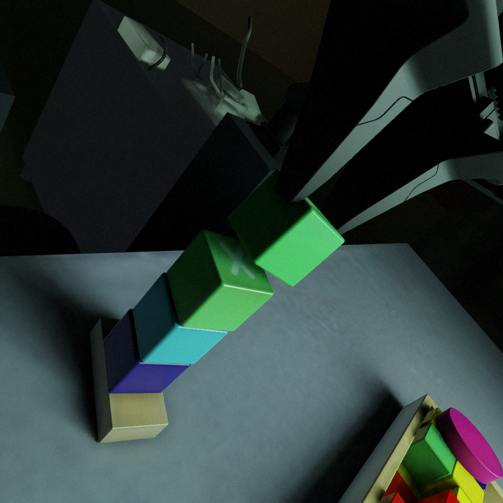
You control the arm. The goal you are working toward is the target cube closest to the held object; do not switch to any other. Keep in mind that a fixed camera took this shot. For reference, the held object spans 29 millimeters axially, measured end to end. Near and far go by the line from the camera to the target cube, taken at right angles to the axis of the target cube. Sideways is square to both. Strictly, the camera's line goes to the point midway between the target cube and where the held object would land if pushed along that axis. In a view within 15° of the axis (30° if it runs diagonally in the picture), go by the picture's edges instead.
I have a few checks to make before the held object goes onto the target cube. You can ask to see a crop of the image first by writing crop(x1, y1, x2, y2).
crop(150, 170, 350, 370)
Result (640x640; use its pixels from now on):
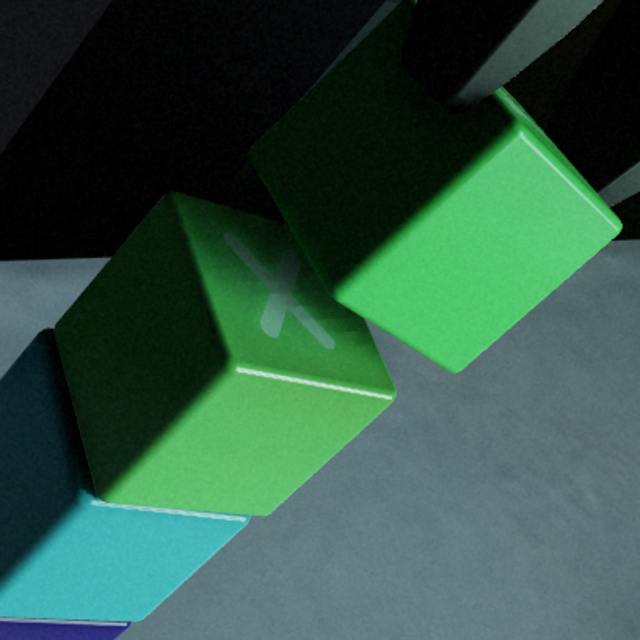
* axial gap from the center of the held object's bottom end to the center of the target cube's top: 6.0 mm
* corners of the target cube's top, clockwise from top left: (164, 183), (330, 232), (405, 399), (230, 366)
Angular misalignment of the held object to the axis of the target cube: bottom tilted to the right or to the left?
left
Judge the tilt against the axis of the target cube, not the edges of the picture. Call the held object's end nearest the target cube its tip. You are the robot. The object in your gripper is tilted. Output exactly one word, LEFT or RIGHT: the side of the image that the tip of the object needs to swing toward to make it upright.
RIGHT
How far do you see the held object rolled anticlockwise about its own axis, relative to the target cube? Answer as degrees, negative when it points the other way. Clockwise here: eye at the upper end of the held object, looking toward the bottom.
-3
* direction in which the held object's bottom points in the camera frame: [-0.72, 0.66, 0.23]
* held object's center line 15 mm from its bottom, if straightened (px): (424, 189)
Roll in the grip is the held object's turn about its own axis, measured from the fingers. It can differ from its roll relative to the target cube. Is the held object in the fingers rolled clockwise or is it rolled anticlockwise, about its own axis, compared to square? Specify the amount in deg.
3 degrees clockwise
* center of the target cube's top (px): (286, 291)
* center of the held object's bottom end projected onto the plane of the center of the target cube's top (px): (321, 294)
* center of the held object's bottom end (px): (349, 265)
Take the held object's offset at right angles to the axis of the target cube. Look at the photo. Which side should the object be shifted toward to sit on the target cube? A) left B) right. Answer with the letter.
A
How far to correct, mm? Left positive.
3.5 mm
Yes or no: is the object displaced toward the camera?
No
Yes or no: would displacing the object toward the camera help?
Yes
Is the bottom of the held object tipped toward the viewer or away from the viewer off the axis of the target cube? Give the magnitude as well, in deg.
15 degrees toward
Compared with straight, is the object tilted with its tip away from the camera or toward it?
It's tilted with its tip toward the camera.
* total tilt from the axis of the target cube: 15 degrees
